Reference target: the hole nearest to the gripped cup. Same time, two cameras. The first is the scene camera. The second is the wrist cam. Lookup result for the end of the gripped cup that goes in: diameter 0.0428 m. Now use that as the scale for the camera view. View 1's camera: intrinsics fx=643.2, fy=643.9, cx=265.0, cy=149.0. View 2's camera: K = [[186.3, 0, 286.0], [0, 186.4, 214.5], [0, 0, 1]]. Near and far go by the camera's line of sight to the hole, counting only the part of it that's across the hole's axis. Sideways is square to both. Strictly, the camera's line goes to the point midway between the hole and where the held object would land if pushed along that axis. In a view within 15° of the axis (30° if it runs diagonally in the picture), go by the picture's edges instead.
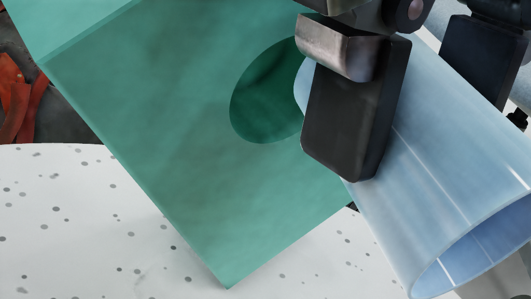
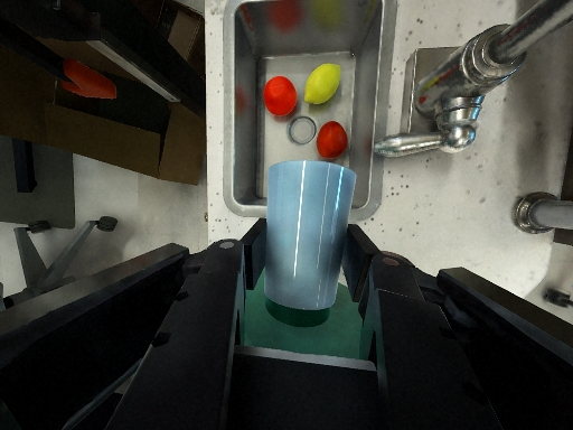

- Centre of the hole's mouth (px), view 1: (287, 91)
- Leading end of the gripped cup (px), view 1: (348, 63)
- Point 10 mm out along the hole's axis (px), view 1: (303, 108)
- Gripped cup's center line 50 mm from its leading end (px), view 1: (452, 193)
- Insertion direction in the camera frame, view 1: [-0.51, -0.61, 0.60]
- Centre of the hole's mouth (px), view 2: (297, 304)
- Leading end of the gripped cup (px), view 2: (298, 294)
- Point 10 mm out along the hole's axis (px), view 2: (299, 290)
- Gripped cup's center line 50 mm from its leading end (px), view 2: (308, 203)
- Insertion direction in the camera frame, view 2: [-0.11, 0.99, 0.11]
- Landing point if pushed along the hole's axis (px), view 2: (294, 328)
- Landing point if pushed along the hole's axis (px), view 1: (311, 29)

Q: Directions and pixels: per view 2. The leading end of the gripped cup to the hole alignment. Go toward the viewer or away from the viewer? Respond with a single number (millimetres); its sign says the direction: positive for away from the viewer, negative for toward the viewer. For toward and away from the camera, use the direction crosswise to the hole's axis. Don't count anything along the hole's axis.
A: 23.4

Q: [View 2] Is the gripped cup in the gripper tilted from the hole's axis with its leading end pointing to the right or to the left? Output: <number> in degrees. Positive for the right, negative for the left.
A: 1

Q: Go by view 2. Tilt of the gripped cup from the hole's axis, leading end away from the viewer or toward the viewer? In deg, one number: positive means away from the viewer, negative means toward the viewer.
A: -9
